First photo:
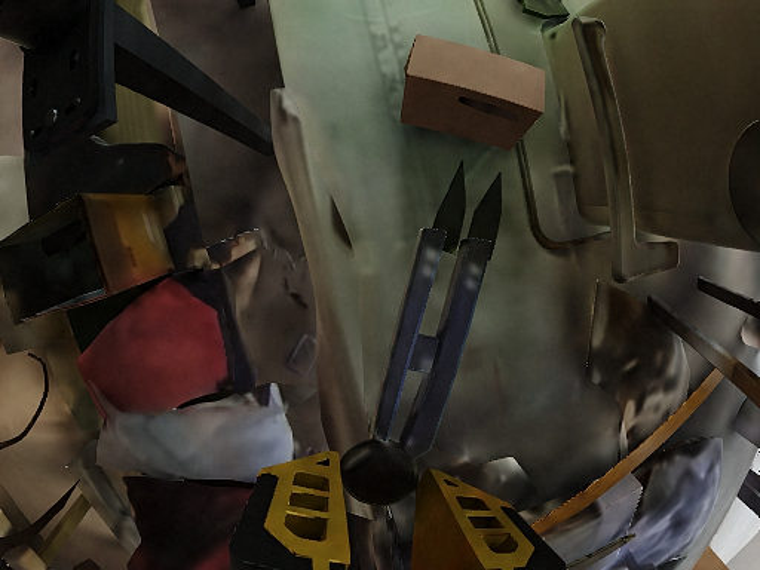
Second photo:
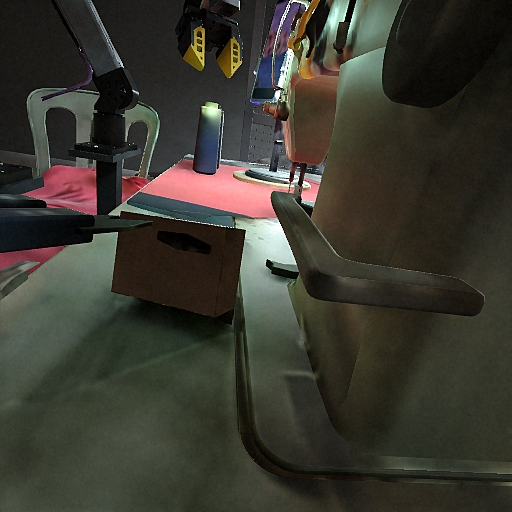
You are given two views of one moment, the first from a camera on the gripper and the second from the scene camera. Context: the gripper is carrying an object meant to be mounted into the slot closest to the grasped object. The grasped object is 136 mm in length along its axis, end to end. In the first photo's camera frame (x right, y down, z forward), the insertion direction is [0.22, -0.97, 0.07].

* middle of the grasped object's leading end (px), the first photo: (481, 165)
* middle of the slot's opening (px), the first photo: (490, 109)
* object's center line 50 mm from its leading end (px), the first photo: (448, 301)
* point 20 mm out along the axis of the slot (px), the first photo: (484, 150)
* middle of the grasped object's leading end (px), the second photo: (136, 220)
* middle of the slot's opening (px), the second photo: (183, 241)
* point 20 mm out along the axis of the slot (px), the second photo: (155, 241)
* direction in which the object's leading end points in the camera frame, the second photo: [0.36, -0.14, 0.92]
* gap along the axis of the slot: 30 mm
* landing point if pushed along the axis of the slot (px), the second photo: (181, 225)
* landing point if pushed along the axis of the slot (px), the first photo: (490, 98)
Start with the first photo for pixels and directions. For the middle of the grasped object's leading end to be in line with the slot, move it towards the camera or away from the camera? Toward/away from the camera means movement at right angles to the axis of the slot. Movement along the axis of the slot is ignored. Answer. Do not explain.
away
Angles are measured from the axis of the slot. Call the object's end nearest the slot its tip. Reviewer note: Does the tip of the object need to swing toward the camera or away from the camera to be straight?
The tip needs to swing 6° away from the camera.
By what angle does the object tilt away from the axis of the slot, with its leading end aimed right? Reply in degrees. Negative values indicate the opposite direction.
4
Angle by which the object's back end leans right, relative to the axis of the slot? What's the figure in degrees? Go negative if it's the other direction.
-4
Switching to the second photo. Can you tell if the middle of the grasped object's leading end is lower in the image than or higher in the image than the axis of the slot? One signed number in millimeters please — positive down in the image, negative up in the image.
-7
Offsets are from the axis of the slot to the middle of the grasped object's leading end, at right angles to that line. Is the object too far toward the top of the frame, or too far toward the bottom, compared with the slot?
Too far toward the top
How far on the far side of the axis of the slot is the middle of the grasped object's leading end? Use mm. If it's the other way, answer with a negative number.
1
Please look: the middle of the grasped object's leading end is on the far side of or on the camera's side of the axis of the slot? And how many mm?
far side, 1 mm
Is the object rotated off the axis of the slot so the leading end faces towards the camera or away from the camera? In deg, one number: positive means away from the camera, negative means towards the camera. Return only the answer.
-3
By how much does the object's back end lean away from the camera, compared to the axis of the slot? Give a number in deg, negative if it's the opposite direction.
3
